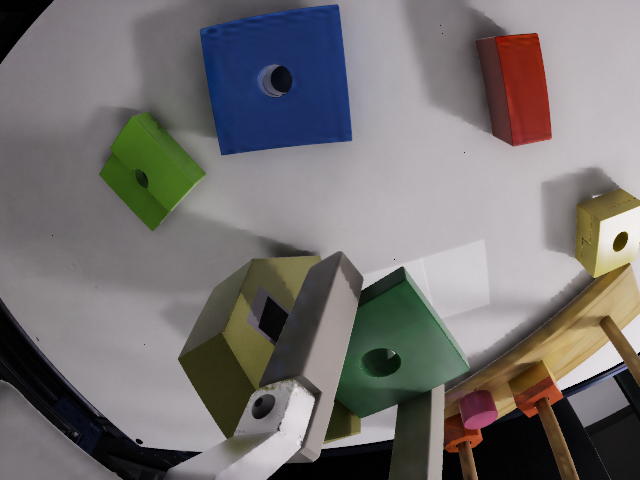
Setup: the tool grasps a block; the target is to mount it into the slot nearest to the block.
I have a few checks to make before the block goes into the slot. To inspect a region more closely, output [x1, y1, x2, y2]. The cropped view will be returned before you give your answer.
[190, 160, 510, 480]
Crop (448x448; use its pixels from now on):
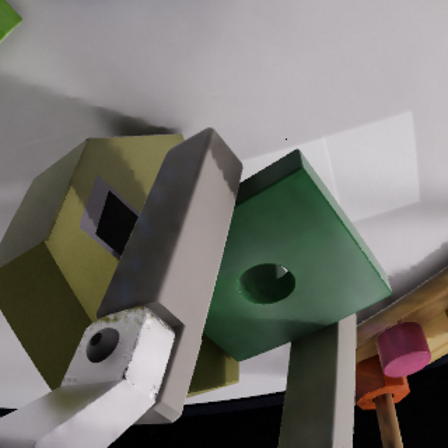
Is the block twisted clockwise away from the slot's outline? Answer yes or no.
Yes
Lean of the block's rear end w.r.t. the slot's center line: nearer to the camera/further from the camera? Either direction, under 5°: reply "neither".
neither
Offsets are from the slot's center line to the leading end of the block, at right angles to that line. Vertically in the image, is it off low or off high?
Low
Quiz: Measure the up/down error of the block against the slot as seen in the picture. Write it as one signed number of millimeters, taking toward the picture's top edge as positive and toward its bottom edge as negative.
-14 mm
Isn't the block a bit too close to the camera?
No
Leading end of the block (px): (190, 298)
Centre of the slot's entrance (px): (165, 265)
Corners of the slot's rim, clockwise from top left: (109, 189), (218, 287), (217, 331), (95, 234)
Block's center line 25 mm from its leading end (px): (251, 268)
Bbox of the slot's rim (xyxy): [95, 189, 218, 331]
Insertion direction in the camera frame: [-0.77, 0.53, 0.35]
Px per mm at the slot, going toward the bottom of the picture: 2.9
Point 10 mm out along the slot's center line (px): (187, 253)
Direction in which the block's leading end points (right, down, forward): [-0.78, 0.53, 0.33]
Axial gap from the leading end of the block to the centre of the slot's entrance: 2 mm
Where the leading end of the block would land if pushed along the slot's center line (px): (185, 300)
